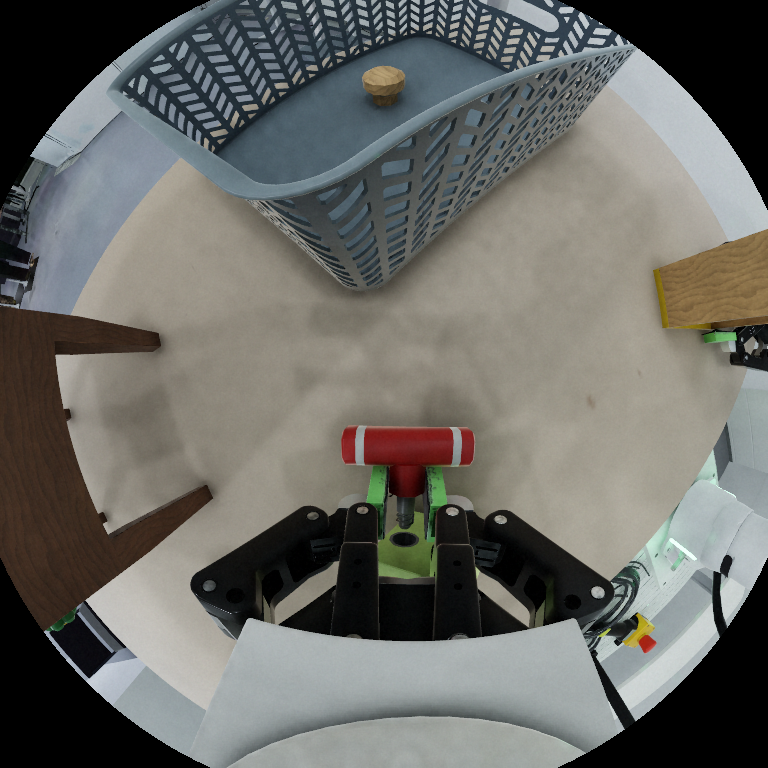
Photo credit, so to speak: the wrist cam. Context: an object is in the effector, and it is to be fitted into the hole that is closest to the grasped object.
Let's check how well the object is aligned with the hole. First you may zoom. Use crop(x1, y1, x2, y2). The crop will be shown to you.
crop(350, 470, 470, 590)
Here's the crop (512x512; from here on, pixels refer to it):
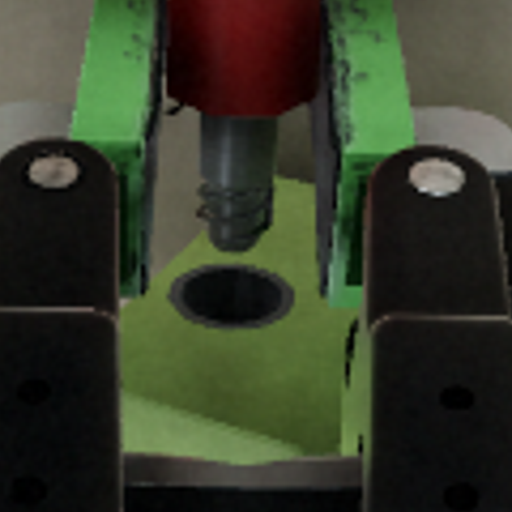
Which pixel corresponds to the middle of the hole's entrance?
[231, 295]
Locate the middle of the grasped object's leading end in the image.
[233, 245]
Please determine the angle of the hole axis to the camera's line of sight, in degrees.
56 deg
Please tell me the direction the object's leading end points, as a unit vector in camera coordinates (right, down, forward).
[-0.01, 1.00, 0.06]
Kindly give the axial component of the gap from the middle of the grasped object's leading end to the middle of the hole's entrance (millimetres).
9.2 mm
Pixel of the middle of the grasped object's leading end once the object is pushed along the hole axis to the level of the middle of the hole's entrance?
[230, 302]
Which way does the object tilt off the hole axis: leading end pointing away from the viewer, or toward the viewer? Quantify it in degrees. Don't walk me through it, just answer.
0 deg
